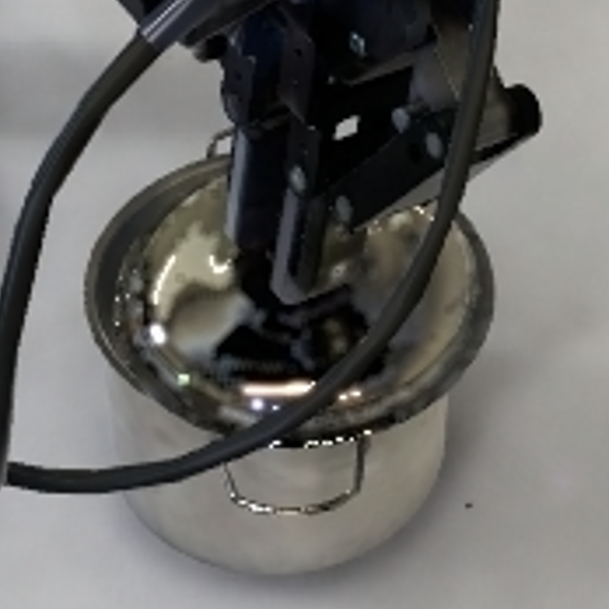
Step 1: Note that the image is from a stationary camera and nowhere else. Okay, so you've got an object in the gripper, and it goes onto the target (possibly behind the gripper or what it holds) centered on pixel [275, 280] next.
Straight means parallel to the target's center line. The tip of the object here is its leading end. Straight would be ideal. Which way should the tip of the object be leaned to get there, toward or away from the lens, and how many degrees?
Toward the lens, 1.7°
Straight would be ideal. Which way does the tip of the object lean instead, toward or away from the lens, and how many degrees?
Away from the lens, 1.7°
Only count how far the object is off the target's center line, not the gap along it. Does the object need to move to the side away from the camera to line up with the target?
Yes
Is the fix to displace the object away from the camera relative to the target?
Yes
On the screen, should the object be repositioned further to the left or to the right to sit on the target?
It should be repositioned further to the left.
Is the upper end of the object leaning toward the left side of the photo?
Yes
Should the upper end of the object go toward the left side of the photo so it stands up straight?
No
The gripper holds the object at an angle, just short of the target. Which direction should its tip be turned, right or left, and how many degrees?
Left, 2.5 degrees
